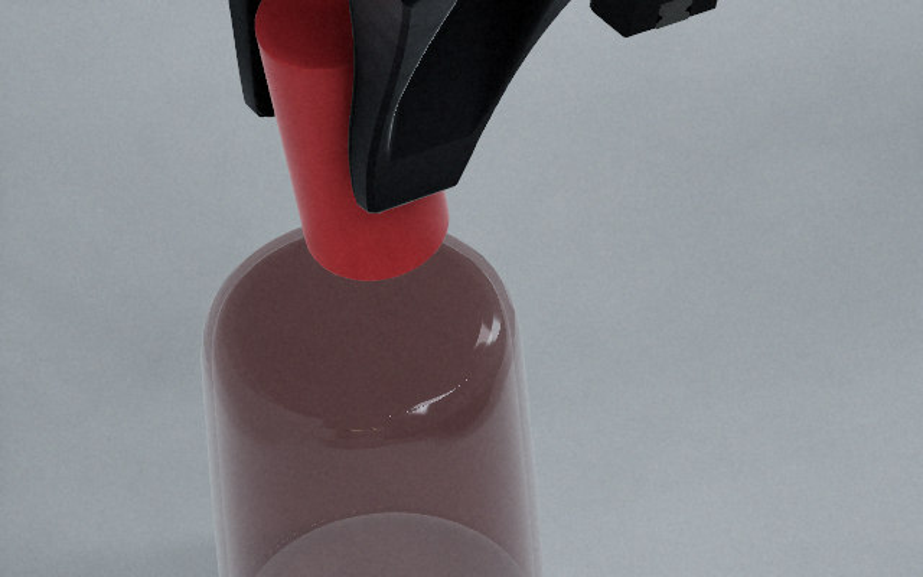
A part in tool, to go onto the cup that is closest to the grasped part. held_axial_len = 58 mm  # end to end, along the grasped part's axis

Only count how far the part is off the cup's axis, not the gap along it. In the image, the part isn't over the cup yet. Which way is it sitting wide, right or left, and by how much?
Right, 4.8 mm

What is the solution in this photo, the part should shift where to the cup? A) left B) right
A

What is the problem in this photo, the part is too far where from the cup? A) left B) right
B

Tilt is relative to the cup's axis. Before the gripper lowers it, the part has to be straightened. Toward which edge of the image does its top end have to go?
Right

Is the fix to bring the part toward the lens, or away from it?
Toward the lens, 19.2 mm.

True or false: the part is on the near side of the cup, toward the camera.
False

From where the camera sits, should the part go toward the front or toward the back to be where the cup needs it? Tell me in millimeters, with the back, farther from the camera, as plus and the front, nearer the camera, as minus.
-19.2 mm

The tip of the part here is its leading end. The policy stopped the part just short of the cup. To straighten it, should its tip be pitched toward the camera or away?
Its tip should be pitched toward the camera.

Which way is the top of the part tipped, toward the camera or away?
toward

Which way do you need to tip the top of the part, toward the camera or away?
away
